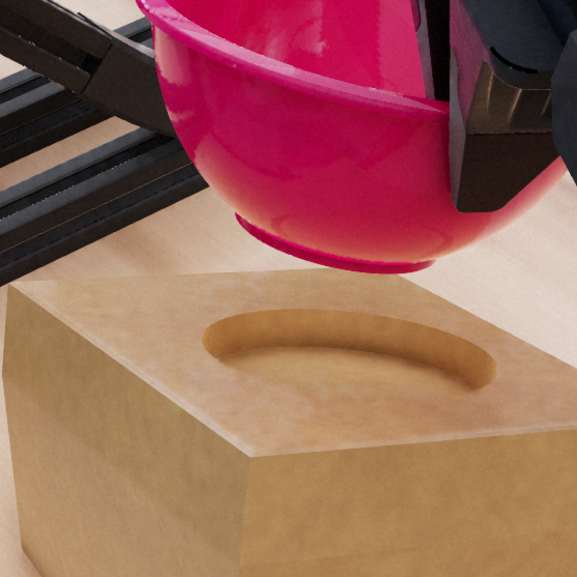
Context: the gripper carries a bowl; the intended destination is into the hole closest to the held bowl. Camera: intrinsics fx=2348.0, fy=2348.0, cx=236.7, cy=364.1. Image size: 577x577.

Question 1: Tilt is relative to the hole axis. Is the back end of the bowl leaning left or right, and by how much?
Right, 6°
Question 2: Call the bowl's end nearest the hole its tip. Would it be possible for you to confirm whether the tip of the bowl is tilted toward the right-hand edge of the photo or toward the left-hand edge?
It is tilted toward the left-hand edge.
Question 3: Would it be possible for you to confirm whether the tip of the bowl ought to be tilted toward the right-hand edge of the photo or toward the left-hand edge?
It ought to be tilted toward the right-hand edge.
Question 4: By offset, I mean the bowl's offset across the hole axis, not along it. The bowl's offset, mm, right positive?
-6.3 mm
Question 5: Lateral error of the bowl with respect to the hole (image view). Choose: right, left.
Left
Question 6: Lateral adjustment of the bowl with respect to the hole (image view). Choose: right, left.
Right
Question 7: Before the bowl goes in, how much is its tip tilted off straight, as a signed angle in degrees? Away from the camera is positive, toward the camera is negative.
+6°
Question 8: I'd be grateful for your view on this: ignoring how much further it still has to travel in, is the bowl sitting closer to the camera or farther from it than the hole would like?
farther
